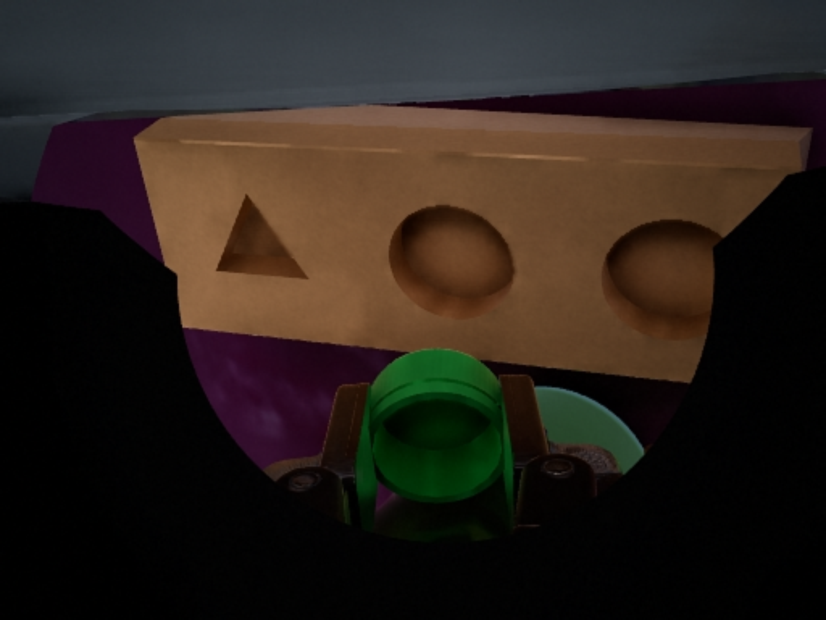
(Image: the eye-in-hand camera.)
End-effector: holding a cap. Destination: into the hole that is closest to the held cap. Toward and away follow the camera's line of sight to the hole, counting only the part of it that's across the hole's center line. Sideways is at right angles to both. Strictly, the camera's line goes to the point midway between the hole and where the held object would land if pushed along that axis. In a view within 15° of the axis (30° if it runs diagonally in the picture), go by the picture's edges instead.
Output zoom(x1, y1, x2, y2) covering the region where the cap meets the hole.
zoom(230, 110, 680, 560)
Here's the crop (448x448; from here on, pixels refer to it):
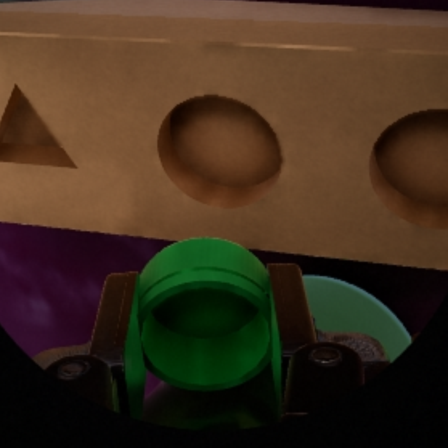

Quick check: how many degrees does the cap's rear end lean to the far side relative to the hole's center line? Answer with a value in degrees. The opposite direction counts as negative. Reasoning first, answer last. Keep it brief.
Leading end at (204, 287)
10 mm back along its center line: (205, 317)
If it were straight, that would be at (191, 316)
The difference has a component of 3.7 px to the near side
At about 3.54 px/mm, that's 3.7 / 3.54 = 1.0 mm
Its rear end leans asin(1.0 / 10) = 6° that way, so its leading end points to the far side
Final answer: -6

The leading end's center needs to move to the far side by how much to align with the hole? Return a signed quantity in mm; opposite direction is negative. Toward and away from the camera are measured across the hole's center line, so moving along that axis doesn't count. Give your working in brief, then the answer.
Leading end at (204, 287), hole at (218, 153)
Gap along the axis ≈ 33.2 mm
Pushed straight in, it lands at (241, 206)
Its miss has a component of 37.5 px to the far side
Scale that way ≈ 3.4 px/mm
Offset = 37.5 / 3.4 = 11.0 mm
Final answer: -11.0

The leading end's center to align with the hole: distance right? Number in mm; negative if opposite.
-10.6

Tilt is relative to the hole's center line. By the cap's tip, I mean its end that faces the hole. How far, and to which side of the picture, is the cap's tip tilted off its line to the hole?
15° to the left

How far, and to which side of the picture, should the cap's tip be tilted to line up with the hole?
15° to the right
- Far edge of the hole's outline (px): (196, 200)
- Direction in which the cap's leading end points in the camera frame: [0.01, -0.54, 0.84]
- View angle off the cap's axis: 38°
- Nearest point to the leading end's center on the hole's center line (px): (177, 230)
